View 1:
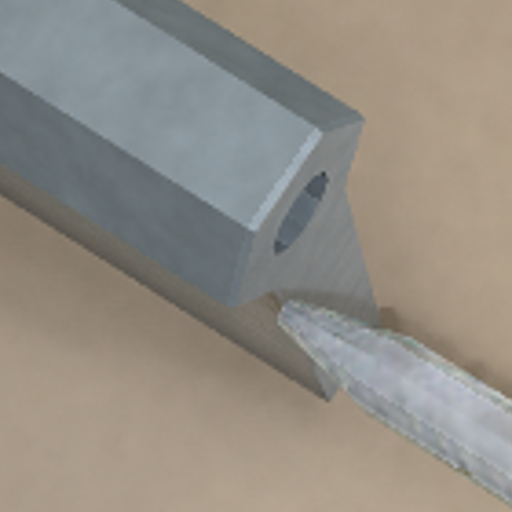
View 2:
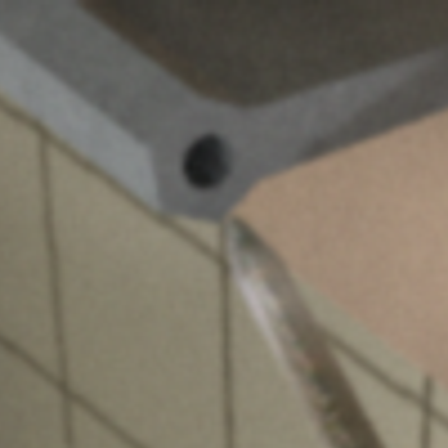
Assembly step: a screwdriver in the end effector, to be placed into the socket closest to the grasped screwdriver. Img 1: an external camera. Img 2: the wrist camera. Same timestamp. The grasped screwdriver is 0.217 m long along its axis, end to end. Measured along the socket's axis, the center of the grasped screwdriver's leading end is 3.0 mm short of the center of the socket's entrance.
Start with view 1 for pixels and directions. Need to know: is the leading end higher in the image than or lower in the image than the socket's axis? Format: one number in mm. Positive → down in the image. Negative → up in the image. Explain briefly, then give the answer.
Leading end at (288, 313), socket at (300, 213)
Gap along the axis ≈ 3.0 mm
Pushed straight in, it lands at (249, 288)
Its miss has a component of 90.9 px down in the image
Scale that way ≈ 15.57 px/mm
Offset = 90.9 / 15.57 = 5.8 mm
=> 5.8
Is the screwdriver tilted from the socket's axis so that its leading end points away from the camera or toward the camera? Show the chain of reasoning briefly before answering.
If it were straight, the screwdriver would be seen about 77° from end-on
It's seen about 58° from end-on
Its back end leans 77 - 58 = 19° toward the camera, so its leading end points away from the camera
=> Away
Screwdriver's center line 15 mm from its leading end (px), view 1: (465, 423)
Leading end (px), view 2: (234, 224)
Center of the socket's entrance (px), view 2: (208, 161)
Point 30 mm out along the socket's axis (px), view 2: (392, 301)
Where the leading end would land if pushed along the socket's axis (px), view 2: (217, 210)
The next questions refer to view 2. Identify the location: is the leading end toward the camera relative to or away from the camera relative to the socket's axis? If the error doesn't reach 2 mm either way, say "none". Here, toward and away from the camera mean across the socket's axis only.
Away
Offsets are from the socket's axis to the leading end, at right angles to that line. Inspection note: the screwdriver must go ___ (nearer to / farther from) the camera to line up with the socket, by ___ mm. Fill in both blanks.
Nearer to, 4.7 mm
